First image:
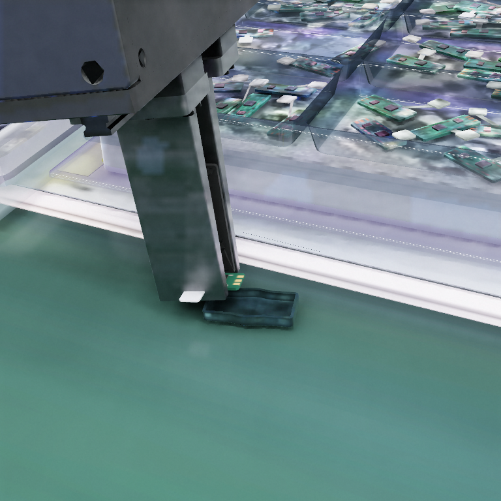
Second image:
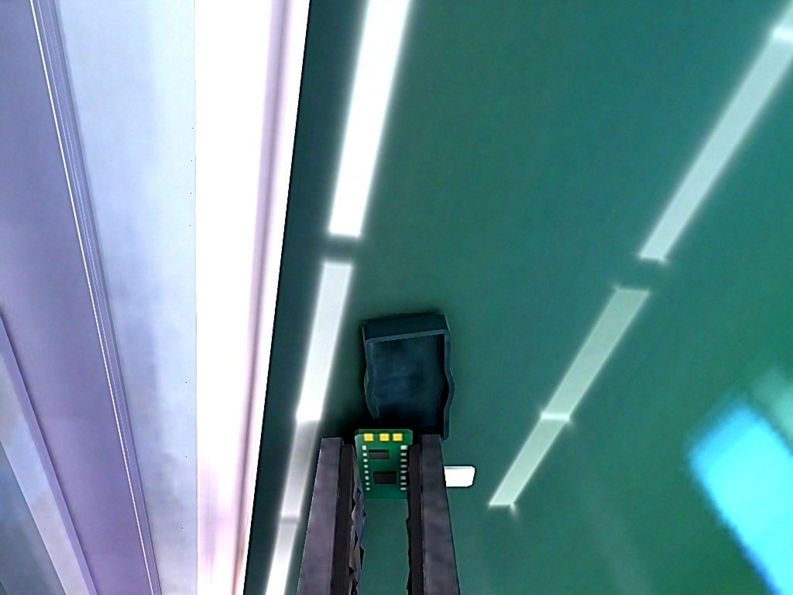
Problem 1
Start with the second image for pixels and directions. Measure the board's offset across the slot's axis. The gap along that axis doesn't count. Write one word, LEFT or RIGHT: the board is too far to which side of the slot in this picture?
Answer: LEFT
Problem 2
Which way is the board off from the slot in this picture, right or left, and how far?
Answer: Left, 7.3 mm
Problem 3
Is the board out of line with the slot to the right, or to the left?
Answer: left
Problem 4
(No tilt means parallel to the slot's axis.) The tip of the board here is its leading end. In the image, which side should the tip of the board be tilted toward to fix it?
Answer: Left
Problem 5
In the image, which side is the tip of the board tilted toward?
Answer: Right
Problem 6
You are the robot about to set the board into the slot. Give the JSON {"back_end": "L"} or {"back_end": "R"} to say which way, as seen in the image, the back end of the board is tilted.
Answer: {"back_end": "L"}
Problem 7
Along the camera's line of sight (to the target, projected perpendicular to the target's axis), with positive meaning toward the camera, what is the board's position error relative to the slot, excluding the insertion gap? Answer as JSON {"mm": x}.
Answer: {"mm": -18.1}
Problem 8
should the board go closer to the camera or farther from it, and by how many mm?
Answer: closer to the camera, 18.1 mm
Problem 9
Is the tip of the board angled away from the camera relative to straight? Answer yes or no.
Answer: no
